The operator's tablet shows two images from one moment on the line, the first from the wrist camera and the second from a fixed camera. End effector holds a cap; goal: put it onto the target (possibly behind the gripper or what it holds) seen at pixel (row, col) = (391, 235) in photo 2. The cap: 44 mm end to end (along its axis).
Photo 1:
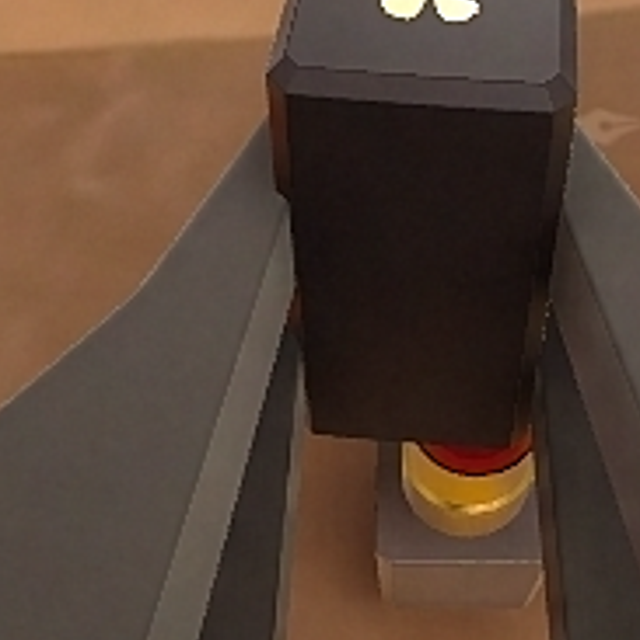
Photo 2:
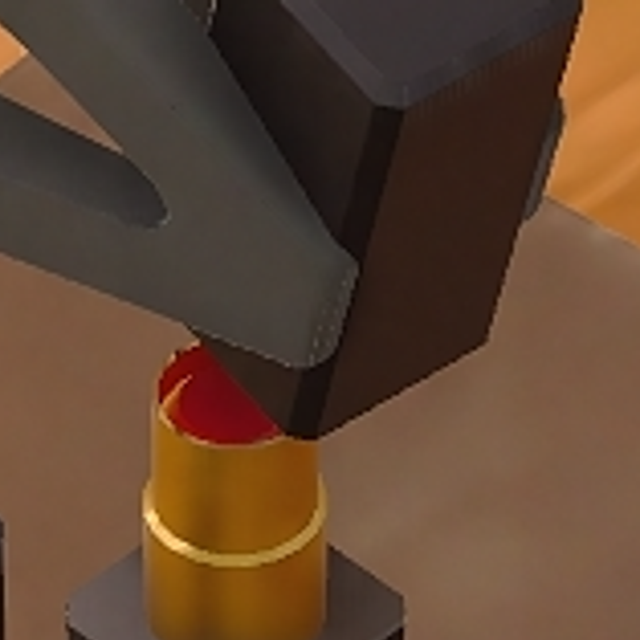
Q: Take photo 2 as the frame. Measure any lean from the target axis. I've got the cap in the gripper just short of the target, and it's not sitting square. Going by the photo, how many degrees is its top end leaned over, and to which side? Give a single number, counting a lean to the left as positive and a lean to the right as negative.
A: -9°
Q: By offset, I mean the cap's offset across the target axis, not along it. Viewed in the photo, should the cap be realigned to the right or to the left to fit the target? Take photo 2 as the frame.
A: Left
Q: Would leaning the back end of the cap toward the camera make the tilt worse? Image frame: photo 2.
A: Yes
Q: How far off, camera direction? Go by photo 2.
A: 1.3 mm too far from the camera.
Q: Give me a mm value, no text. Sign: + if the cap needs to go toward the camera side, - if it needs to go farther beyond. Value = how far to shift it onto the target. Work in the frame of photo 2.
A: 1.3
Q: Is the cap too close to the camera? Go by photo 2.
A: No.
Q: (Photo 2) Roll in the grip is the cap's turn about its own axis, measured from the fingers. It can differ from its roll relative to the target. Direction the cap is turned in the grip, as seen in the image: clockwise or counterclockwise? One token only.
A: clockwise
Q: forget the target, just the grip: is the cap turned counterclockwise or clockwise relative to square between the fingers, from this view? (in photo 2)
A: clockwise
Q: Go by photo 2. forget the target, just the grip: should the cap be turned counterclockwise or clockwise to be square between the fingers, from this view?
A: counterclockwise
